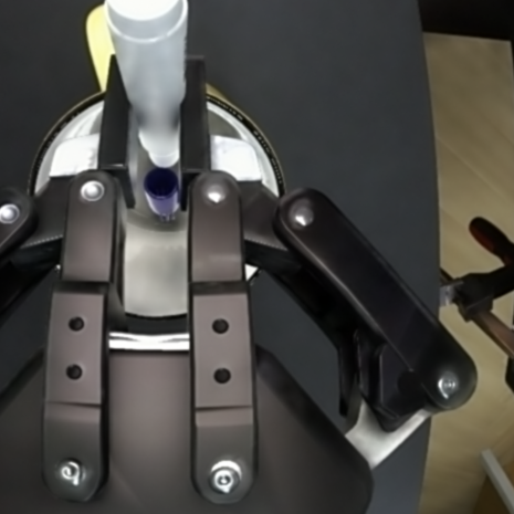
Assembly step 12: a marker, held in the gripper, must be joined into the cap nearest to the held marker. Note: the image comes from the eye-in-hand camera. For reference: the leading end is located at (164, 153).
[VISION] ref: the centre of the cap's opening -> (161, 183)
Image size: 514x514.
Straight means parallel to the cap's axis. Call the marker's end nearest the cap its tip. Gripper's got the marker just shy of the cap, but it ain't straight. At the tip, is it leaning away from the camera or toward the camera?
Away

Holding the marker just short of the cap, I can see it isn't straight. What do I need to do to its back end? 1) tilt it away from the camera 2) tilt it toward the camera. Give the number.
1

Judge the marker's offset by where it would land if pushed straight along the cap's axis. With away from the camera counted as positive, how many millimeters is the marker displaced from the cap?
2 mm
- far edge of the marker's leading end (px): (162, 138)
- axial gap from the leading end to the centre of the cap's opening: 28 mm
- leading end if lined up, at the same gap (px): (156, 158)
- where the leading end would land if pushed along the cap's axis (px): (168, 178)
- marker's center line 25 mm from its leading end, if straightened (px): (160, 124)
